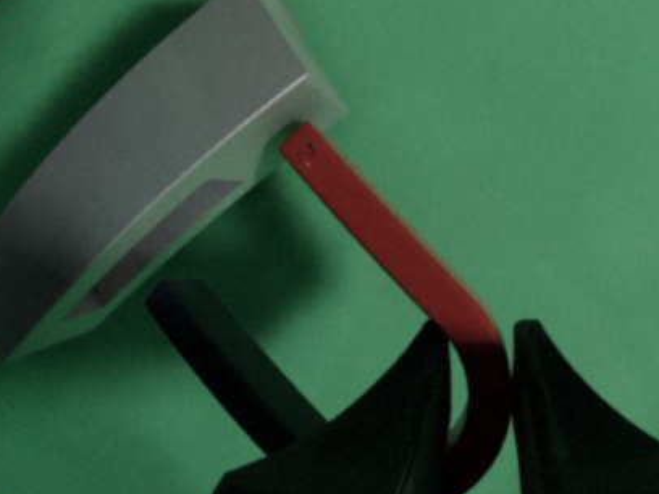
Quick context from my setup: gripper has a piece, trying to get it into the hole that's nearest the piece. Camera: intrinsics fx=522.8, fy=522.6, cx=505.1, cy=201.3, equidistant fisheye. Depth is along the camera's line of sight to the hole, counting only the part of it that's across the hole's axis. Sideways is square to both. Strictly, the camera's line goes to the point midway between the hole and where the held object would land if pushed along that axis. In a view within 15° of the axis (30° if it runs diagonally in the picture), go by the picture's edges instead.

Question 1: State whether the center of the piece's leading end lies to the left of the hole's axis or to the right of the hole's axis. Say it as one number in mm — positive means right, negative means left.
23.5
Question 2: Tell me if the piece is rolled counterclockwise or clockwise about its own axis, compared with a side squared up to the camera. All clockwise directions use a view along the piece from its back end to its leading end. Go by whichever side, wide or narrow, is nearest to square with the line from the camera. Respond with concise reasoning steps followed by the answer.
Across its leading end, its midline runs from [163, 299] to [319, 129]
Square to the camera, that would run from [145, 297] to [326, 142]
So it's rolled about 18° counterclockwise
Final answer: Counterclockwise
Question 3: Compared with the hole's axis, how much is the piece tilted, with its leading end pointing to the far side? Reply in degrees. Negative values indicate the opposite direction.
10
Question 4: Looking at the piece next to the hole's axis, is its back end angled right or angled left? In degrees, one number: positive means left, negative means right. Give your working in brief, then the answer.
Leading end at [234, 217]
50 mm back along its center line: [376, 380]
If it were straight, that would be at [360, 389]
The difference has a component of 13.9 px right
At about 4.22 px/mm, that's 13.9 / 4.22 = 3.3 mm
Its back end leans asin(3.3 / 50) = 4° that way, so its leading end points left
Final answer: -4
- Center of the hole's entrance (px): [145, 252]
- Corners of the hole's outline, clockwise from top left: [58, 322], [208, 178], [244, 181], [103, 307]
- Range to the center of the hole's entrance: 13.9 cm
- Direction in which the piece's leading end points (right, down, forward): [-0.70, -0.71, 0.05]
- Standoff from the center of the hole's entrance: 7.8 mm
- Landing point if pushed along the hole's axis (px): [217, 190]
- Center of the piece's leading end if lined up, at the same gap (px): [162, 278]
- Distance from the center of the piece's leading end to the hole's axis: 25.5 mm
